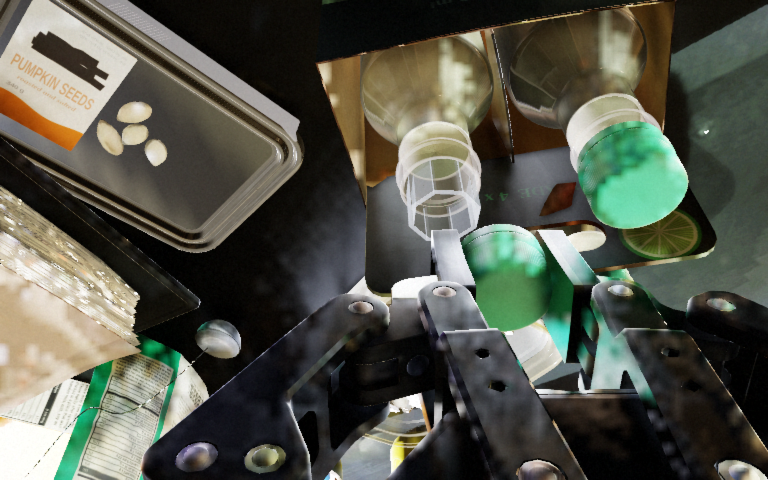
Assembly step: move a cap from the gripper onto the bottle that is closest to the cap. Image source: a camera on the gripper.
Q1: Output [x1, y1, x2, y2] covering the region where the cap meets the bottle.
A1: [370, 140, 620, 390]
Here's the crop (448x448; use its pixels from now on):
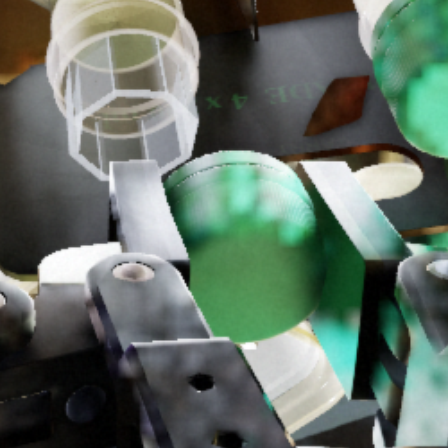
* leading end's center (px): (227, 212)
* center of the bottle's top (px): (133, 137)
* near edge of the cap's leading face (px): (218, 151)
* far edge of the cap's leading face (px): (236, 269)
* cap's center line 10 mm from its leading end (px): (237, 254)
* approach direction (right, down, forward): [-0.02, -0.71, 0.71]
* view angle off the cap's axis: 41°
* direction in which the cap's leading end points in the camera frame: [0.00, -0.61, 0.79]
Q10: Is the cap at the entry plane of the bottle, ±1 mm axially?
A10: no
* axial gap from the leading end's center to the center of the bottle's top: 6 mm
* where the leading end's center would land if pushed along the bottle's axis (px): (221, 185)
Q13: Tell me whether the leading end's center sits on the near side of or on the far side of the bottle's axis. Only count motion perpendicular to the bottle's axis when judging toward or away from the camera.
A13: far side
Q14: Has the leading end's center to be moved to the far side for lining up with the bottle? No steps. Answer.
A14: no
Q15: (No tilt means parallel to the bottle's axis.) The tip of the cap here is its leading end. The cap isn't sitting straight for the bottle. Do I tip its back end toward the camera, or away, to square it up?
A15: Away
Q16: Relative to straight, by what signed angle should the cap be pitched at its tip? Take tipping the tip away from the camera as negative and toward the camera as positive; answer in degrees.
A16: +8°
